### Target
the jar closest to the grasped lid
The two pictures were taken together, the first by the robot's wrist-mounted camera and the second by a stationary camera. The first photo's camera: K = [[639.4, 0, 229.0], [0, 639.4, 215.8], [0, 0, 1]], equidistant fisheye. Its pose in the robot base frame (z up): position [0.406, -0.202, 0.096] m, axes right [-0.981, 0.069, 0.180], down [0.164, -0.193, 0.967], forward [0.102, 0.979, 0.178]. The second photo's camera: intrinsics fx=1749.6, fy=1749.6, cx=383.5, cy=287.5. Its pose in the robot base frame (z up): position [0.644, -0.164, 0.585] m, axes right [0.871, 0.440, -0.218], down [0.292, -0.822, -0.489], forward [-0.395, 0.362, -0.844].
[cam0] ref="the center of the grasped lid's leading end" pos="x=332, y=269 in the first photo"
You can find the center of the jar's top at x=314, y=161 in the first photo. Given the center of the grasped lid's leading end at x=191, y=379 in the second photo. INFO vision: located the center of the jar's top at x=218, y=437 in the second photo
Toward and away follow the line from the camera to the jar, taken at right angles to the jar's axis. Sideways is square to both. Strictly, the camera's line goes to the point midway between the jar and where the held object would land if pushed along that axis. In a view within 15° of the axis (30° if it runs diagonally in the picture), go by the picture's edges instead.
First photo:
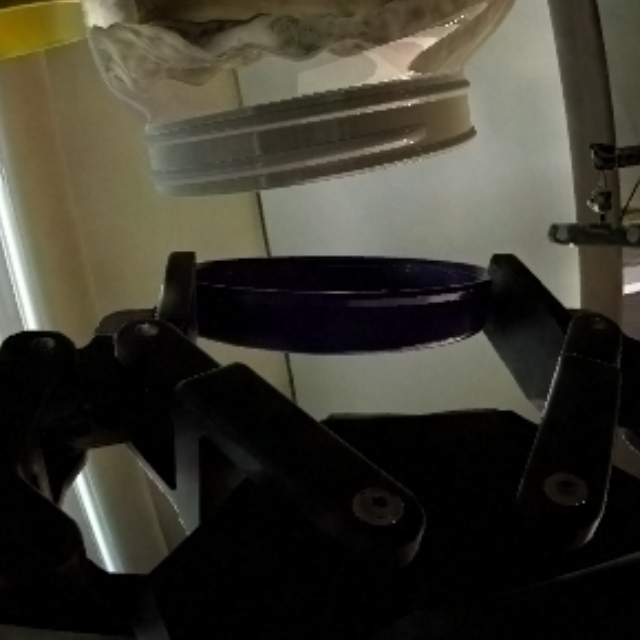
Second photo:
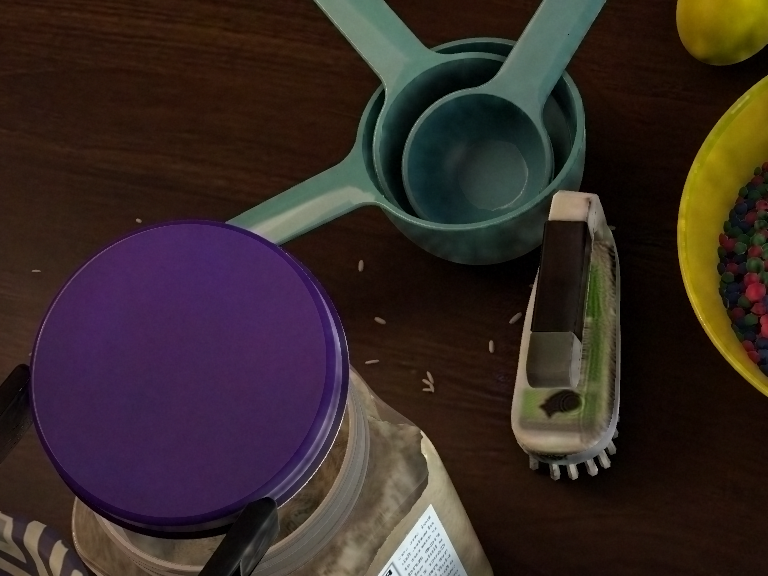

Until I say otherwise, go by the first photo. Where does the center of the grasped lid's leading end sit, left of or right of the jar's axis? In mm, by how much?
right, 0.3 mm
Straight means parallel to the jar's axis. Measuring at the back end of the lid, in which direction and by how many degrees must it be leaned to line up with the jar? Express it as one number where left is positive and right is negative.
-9°
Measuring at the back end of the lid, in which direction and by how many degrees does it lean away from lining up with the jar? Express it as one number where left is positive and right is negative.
+9°
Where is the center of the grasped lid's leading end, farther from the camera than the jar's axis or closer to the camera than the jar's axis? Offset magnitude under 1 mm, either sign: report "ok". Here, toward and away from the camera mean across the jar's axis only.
farther
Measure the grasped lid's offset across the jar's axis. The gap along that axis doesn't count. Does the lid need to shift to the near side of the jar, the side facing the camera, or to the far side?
near
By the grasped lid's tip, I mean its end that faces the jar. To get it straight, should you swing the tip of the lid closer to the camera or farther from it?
closer
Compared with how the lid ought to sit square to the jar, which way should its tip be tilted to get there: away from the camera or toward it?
Toward it
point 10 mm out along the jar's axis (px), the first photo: x=319, y=197
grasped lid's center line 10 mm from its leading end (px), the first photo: x=331, y=303
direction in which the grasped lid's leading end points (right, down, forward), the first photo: [0.00, -1.00, -0.02]
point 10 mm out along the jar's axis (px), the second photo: x=208, y=424
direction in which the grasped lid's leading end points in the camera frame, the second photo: [0.15, 0.29, 0.95]
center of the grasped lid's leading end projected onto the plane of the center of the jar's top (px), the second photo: x=223, y=425
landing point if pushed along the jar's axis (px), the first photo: x=314, y=160
